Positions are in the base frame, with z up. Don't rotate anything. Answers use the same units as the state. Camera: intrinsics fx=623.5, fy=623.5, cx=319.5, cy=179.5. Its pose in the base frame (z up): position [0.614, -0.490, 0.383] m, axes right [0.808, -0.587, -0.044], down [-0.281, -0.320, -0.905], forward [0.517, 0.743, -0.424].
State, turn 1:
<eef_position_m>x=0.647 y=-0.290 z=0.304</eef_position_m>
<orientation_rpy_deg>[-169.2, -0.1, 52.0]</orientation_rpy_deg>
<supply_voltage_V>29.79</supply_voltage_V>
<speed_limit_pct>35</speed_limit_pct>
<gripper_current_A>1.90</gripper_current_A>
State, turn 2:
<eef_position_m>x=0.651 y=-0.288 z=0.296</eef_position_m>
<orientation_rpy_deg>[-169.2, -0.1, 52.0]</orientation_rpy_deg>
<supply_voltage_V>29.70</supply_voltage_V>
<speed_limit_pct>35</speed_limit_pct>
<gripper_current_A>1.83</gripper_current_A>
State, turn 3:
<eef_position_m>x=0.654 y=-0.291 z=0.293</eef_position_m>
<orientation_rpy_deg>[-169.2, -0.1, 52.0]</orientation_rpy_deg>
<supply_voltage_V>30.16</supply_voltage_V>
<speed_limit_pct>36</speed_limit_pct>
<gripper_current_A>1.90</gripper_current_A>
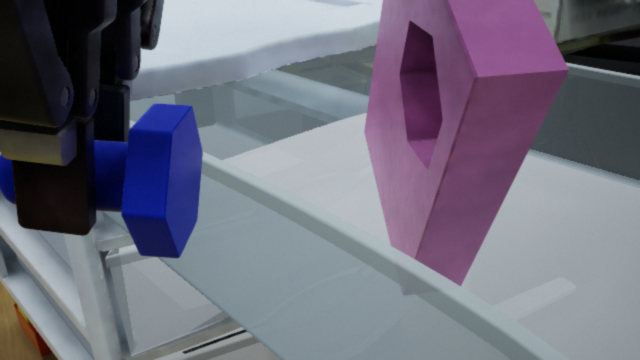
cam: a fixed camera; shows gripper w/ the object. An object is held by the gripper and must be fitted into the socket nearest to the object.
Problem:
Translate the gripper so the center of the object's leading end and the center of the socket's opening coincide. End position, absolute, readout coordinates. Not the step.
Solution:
x=0.727 y=-0.321 z=0.313
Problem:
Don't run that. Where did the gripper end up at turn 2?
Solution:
x=0.651 y=-0.288 z=0.296
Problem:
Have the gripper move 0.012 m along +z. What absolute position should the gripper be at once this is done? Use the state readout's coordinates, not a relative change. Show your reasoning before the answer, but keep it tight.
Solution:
Now at x=0.654 y=-0.291 z=0.293
Move by x=0.000 y=0.000 z=0.012
x: 0.654 + 0.000 = 0.654
y: -0.291 + 0.000 = -0.291
z: 0.293 + 0.012 = 0.305
Answer: x=0.654 y=-0.291 z=0.305
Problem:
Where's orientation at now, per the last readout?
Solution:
[-169.2, -0.1, 52.0]
